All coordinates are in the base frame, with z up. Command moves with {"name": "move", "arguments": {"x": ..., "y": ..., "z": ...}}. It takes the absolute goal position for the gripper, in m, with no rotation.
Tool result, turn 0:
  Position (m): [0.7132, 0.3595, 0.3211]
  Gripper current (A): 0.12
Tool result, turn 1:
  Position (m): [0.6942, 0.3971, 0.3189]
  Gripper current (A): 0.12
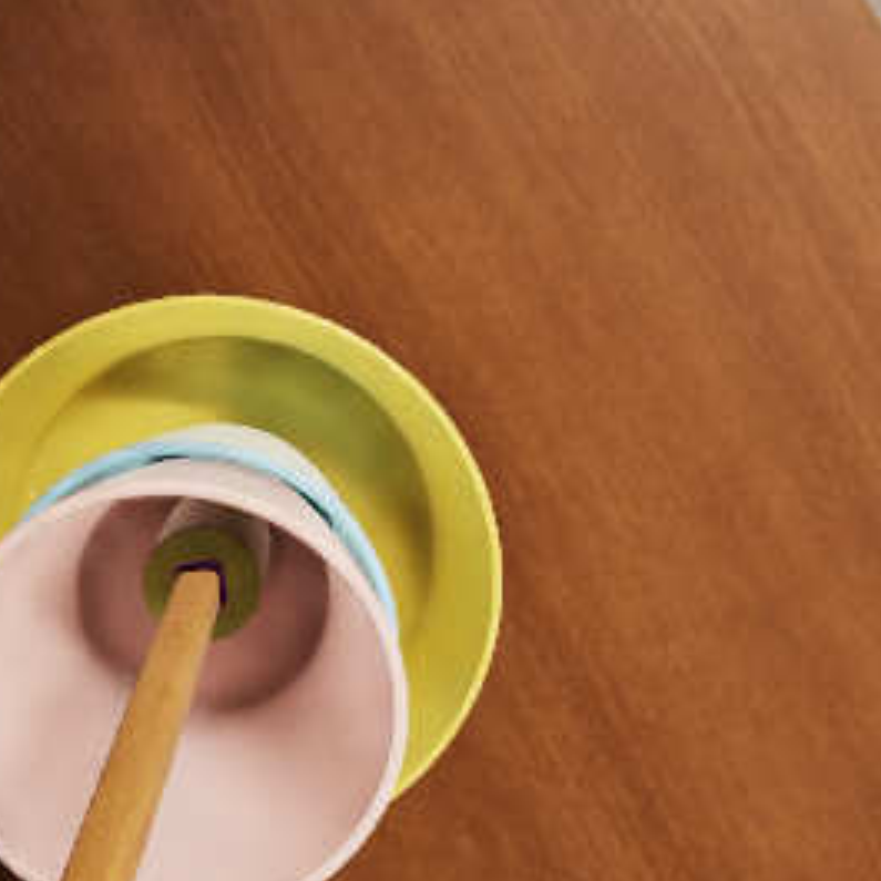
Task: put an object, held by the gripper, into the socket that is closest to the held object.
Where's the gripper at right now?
[0.6942, 0.3971, 0.3189]
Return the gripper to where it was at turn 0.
{"name": "move", "arguments": {"x": 0.7132, "y": 0.3595, "z": 0.3211}}
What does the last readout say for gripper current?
0.12 A
